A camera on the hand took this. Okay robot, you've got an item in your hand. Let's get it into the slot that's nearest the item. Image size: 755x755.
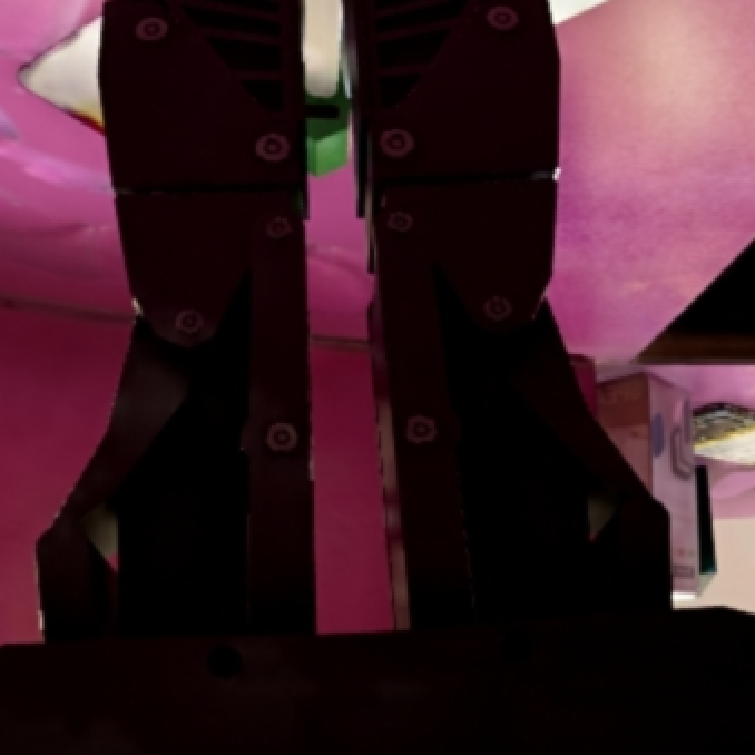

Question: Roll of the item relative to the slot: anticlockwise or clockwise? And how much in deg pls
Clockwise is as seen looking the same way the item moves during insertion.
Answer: Clockwise, 3.8°
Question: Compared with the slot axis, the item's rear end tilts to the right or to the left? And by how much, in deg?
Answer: 0.0°
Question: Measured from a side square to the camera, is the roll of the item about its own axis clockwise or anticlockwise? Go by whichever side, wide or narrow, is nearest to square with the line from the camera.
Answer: Clockwise
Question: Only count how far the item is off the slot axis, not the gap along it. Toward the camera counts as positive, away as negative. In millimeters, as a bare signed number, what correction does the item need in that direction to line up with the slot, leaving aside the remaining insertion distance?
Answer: 4.1
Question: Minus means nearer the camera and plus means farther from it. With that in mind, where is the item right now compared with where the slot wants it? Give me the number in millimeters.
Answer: +4.1 mm
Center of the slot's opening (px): [319, 111]
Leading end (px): [321, 93]
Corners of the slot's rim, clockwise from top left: [300, 103], [338, 105], [337, 118], [299, 116]
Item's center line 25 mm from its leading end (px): [321, 27]
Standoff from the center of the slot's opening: 1.5 mm
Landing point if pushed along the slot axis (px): [321, 96]
